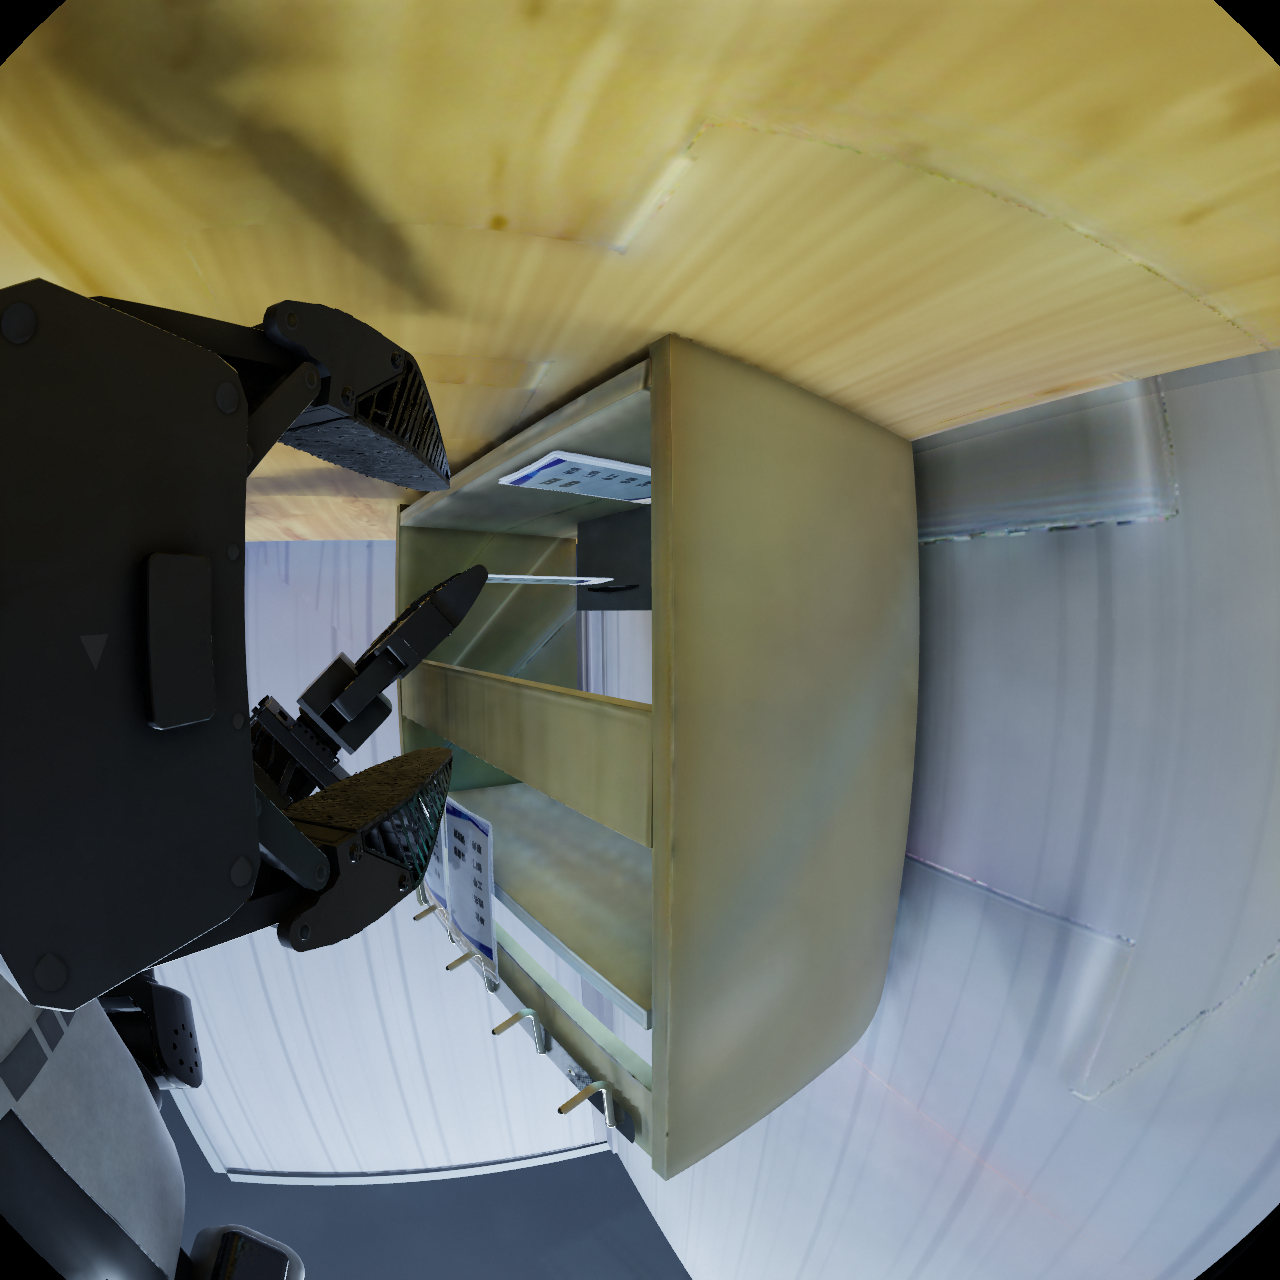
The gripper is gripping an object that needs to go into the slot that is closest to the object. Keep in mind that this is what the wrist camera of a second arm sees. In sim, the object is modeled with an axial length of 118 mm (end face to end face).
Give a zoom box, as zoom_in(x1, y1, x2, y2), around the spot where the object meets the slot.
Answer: zoom_in(390, 450, 670, 730)
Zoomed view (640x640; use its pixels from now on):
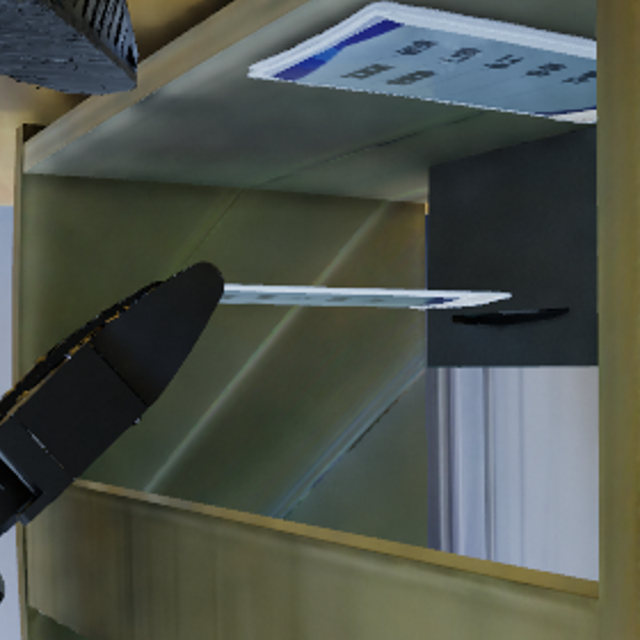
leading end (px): [471, 302]
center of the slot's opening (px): [506, 318]
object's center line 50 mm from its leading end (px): [341, 298]
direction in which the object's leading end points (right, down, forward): [0.89, -0.01, 0.46]
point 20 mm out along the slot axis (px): [459, 317]
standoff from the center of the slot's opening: 5.7 mm
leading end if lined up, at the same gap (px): [493, 318]
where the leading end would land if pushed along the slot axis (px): [484, 302]

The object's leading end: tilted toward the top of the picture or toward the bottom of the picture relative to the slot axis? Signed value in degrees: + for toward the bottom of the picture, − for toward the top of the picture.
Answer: 0

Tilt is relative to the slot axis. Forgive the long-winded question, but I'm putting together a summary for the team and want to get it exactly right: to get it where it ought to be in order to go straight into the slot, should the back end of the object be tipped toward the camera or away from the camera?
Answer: Toward

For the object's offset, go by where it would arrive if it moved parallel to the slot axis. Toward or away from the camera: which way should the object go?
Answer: Toward the camera

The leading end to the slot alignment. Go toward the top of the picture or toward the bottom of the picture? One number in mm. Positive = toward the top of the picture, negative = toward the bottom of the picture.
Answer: -5.4
